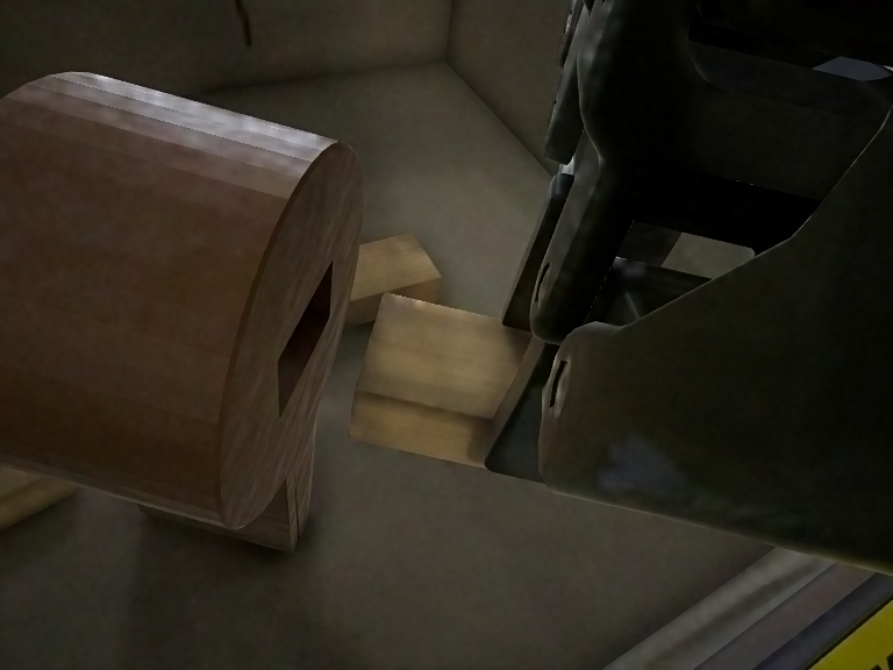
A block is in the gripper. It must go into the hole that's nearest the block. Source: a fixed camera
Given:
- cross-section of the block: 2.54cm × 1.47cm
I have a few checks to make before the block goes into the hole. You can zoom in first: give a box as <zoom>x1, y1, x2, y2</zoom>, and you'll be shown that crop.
<zoom>210, 130, 600, 520</zoom>
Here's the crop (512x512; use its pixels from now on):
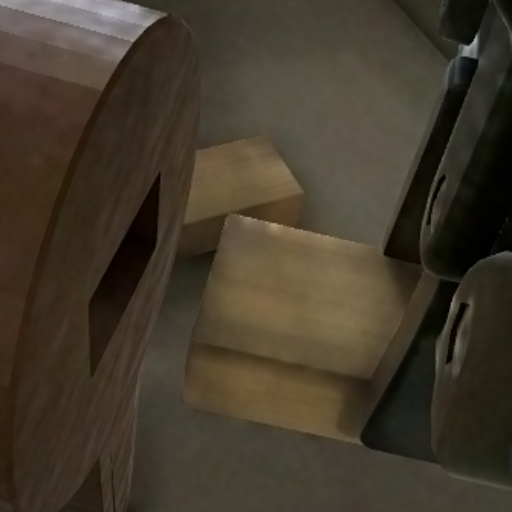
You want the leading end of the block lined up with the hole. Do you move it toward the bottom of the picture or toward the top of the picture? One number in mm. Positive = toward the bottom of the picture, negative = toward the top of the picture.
-1.7
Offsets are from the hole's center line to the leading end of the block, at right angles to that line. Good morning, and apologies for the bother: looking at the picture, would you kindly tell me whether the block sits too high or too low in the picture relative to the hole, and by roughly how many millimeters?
Too low, by 1.7 mm
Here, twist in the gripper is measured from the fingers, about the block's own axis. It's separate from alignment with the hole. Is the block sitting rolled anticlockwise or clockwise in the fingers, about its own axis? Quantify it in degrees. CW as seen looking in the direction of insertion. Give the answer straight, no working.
Clockwise, 5.2°
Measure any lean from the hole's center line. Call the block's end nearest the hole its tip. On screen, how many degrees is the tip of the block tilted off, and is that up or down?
2.6°, down
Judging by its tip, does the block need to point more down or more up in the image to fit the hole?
up
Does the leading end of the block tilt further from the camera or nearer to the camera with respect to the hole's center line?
Nearer
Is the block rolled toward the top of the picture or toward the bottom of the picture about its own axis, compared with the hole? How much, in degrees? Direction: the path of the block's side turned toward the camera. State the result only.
Up, 1.7°
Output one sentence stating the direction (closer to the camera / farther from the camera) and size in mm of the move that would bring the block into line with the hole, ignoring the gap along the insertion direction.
Move it 2.7 mm closer to the camera.
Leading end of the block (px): [204, 305]
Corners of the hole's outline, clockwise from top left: [161, 168], [156, 246], [90, 380], [88, 303]
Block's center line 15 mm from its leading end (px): [306, 328]
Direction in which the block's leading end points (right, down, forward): [-0.97, -0.23, -0.06]
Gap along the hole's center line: 11.4 mm
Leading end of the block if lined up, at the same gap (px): [205, 292]
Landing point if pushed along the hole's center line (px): [127, 284]
